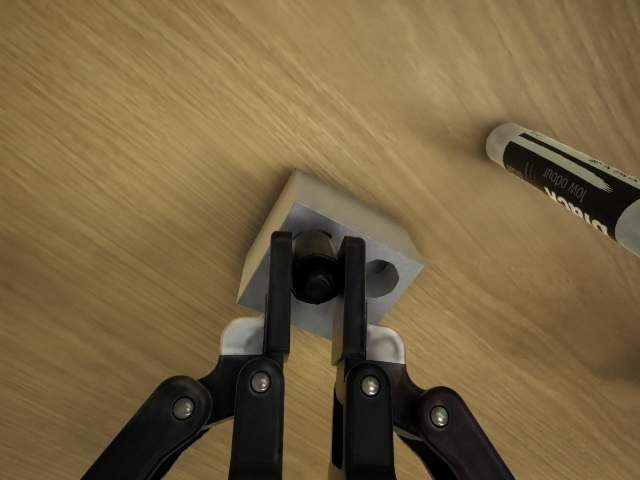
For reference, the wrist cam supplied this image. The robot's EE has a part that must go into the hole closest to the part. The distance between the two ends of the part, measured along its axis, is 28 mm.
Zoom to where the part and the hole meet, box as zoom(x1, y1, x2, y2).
zoom(240, 180, 390, 330)
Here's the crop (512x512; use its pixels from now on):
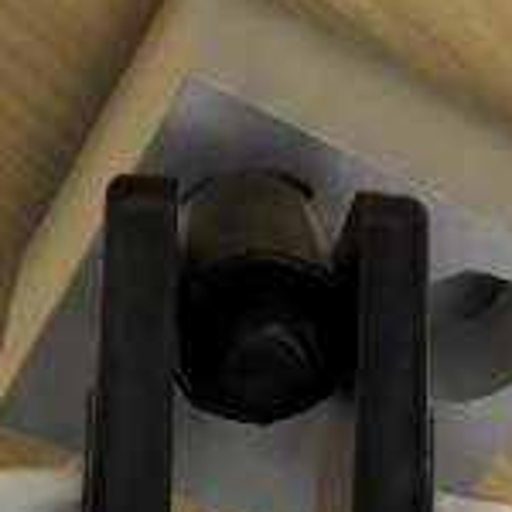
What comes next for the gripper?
Tilt the part's rear end 6° away from the viewer, pivoting on its leading end. Move the part 1 mm to the right and 4 mm away from the viewer. Then guide it straight in.
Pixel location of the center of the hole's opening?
(251, 239)
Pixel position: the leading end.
(246, 241)
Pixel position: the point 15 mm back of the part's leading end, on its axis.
(254, 304)
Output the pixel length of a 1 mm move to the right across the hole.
8.7
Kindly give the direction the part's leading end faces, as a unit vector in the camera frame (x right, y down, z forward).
[-0.07, -0.39, 0.92]
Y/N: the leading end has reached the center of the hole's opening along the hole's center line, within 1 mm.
No
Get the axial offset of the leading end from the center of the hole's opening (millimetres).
7
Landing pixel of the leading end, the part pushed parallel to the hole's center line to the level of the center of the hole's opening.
(244, 209)
